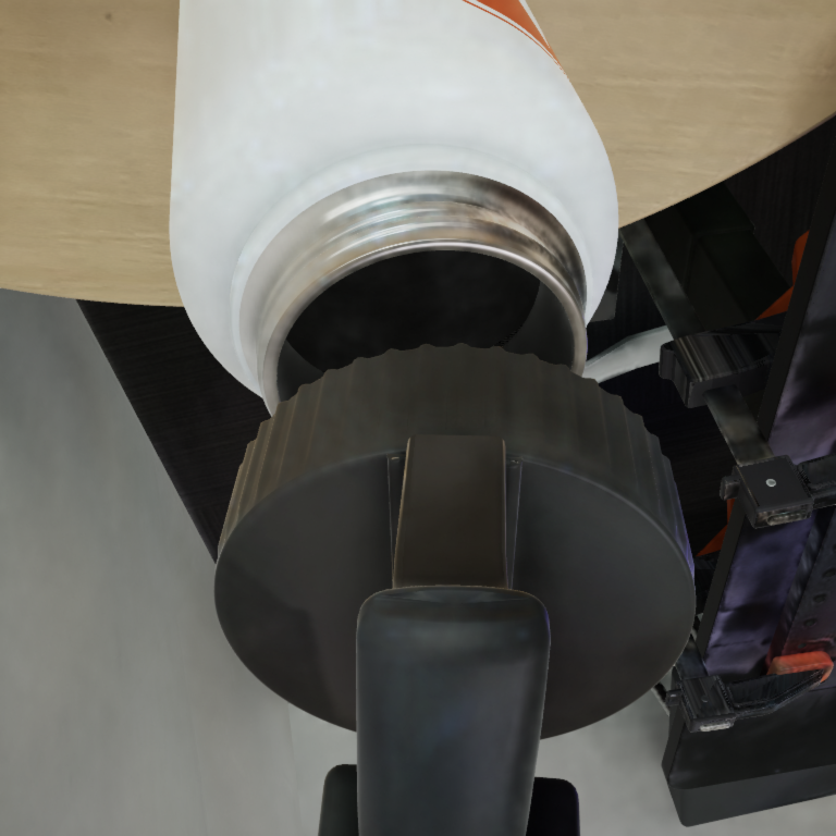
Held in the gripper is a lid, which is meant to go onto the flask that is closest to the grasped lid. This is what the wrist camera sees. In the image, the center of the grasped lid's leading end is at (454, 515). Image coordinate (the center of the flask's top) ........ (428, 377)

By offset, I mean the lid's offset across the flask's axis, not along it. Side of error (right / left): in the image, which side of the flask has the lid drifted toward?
Left
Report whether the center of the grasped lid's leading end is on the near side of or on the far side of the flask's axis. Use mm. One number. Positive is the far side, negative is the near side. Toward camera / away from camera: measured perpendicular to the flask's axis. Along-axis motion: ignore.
2.2
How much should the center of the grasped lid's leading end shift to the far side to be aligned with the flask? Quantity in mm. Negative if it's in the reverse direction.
-2.2
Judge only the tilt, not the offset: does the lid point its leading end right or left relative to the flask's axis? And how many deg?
10° right
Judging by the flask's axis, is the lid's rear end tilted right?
no
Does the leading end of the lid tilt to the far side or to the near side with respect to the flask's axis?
far side
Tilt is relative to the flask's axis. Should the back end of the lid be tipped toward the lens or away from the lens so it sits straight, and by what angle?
Away from the lens, 5°
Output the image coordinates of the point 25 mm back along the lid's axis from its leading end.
(450, 648)
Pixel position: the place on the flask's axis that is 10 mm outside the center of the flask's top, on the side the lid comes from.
(437, 416)
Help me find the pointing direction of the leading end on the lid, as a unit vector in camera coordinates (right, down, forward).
[0.05, -0.66, 0.75]
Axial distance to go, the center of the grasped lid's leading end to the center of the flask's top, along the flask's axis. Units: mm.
29.9 mm
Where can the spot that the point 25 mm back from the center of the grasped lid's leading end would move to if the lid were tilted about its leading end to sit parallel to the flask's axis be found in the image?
(485, 653)
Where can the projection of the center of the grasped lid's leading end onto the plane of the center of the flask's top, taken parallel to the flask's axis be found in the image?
(425, 387)
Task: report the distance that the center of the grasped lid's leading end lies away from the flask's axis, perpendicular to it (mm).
2.4
